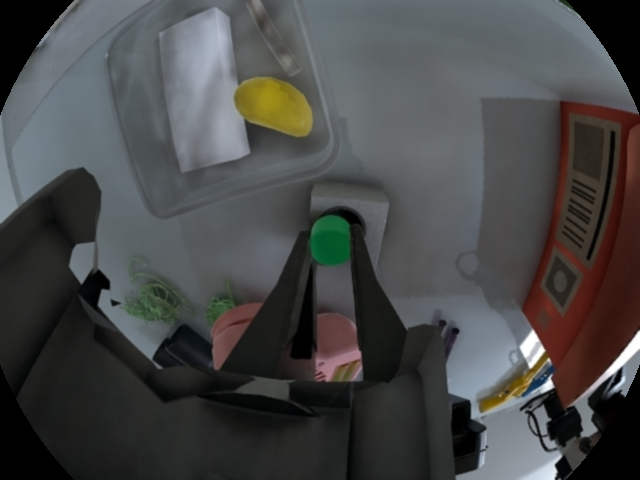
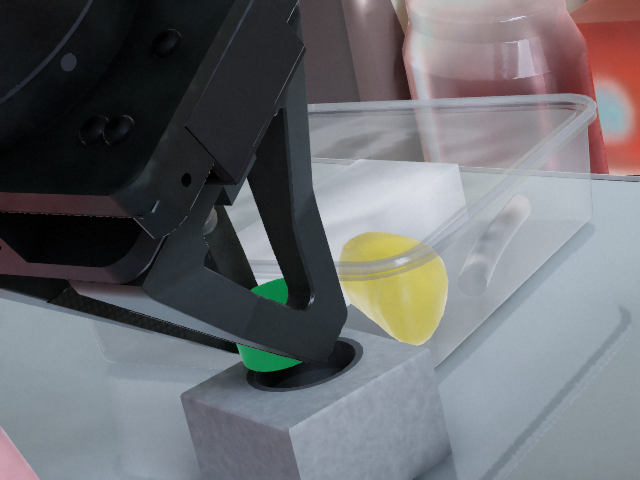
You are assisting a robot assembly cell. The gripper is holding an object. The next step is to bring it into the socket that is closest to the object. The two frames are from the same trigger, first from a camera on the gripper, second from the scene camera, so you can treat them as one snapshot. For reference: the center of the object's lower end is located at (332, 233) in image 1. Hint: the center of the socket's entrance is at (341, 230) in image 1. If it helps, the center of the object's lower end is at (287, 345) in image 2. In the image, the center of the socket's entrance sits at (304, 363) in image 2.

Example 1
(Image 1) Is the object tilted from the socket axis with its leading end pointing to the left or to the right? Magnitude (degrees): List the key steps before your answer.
Leading end at (332, 233)
10 mm back along its center line: (331, 245)
If it were straight, that would be at (331, 243)
The difference has a component of 0.0 px to the left
At about 2.14 px/mm, that's 0.0 / 2.14 = 0.0 mm
Its back end leans asin(0.0 / 10) = 0° that way
Final answer: 0°
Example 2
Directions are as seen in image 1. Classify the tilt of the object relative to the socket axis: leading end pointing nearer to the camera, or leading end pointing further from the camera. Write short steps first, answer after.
Leading end at (332, 233)
10 mm back along its center line: (331, 245)
If it were straight, that would be at (331, 243)
The difference has a component of 2.1 px further from the camera
At about 1.84 px/mm, that's 2.1 / 1.84 = 1.1 mm
Its back end leans asin(1.1 / 10) = 6° that way, so its leading end points nearer to the camera
Final answer: nearer
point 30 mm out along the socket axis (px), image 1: (340, 264)
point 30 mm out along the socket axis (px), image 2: (275, 240)
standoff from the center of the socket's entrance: 3.7 mm
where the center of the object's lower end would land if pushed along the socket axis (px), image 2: (291, 360)
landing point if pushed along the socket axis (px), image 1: (332, 230)
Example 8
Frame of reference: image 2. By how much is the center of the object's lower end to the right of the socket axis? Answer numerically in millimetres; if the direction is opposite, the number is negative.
-2.8
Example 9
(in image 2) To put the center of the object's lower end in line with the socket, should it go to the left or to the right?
right
